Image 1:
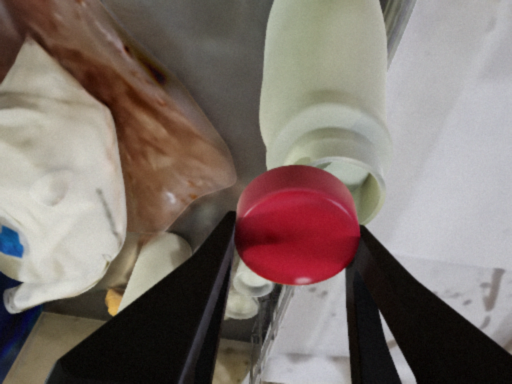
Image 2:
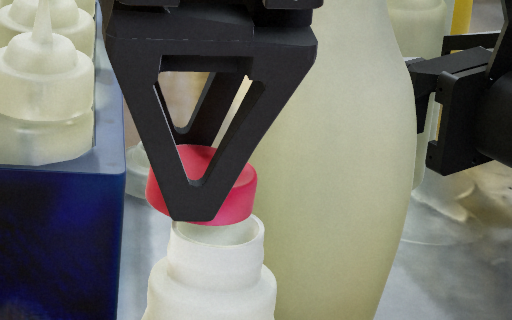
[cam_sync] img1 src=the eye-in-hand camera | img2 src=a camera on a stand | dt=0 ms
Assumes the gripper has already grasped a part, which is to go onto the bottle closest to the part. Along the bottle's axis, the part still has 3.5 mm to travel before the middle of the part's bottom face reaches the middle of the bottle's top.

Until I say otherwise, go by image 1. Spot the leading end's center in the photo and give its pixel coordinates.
[295, 215]

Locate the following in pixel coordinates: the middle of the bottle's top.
[334, 199]

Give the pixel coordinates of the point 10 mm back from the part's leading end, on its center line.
[296, 235]

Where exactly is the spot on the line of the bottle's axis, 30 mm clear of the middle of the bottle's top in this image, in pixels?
[344, 270]

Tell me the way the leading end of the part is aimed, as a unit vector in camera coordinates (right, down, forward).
[0.06, -0.55, 0.83]

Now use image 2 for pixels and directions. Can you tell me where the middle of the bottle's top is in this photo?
[218, 225]

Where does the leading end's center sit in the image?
[198, 201]

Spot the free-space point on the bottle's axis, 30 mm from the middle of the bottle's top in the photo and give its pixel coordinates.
[225, 147]

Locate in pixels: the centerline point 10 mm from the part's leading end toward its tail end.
[203, 175]

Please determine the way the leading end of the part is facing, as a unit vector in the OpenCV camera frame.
[-0.17, 0.90, 0.40]

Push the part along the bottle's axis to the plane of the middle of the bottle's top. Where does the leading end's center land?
[198, 209]

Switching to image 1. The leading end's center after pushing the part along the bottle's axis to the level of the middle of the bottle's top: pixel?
[295, 208]

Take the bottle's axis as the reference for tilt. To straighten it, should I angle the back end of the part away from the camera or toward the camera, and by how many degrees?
Away from the camera, 5 degrees

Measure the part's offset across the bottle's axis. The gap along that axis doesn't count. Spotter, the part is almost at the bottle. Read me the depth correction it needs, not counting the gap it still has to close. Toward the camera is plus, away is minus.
+2.7 mm

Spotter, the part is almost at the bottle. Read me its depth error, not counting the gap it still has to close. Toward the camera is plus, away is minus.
-2.7 mm

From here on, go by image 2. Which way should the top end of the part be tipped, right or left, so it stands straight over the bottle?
It should be tipped left.

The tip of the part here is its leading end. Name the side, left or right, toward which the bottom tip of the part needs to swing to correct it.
right
